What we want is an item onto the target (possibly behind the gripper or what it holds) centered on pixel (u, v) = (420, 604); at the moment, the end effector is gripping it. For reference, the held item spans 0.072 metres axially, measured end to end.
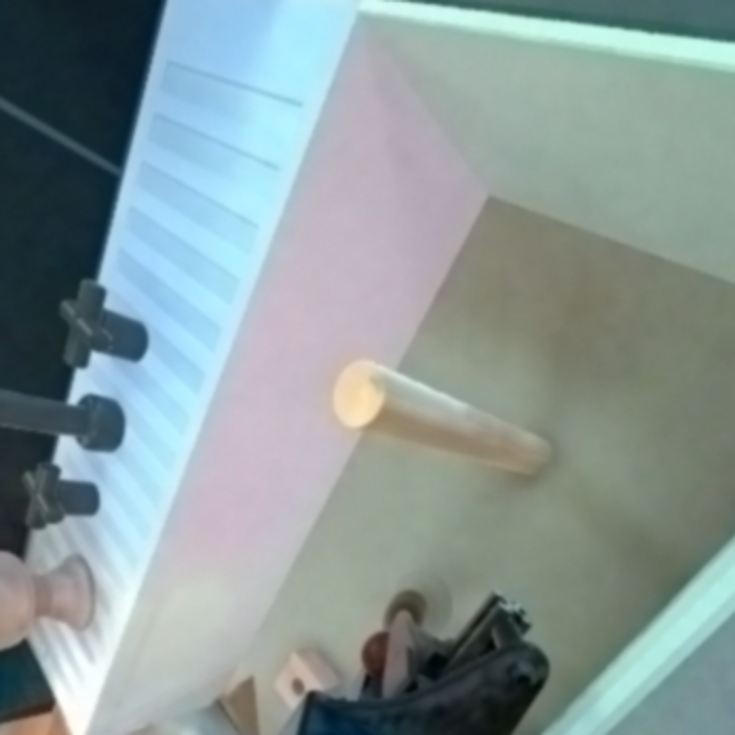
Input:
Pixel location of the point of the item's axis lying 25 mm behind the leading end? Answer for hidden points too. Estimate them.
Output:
(402, 622)
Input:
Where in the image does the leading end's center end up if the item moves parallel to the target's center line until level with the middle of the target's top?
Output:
(419, 603)
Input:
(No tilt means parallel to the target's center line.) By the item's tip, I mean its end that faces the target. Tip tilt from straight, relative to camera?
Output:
21.0° away from the camera.
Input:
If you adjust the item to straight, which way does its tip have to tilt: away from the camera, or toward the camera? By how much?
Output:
Toward the camera, 21.0 degrees
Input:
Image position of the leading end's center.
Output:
(410, 605)
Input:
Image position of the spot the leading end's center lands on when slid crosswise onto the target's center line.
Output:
(411, 606)
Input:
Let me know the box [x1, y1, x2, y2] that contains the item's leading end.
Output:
[393, 588, 428, 622]
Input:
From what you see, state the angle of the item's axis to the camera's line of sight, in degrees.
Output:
18.4
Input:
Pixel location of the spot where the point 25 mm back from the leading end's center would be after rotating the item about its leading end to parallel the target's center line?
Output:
(380, 612)
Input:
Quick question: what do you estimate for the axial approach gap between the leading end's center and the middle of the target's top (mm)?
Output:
8
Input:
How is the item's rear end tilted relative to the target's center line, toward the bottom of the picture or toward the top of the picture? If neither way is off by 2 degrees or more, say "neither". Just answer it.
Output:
Down
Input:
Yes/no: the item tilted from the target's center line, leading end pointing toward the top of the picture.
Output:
Yes
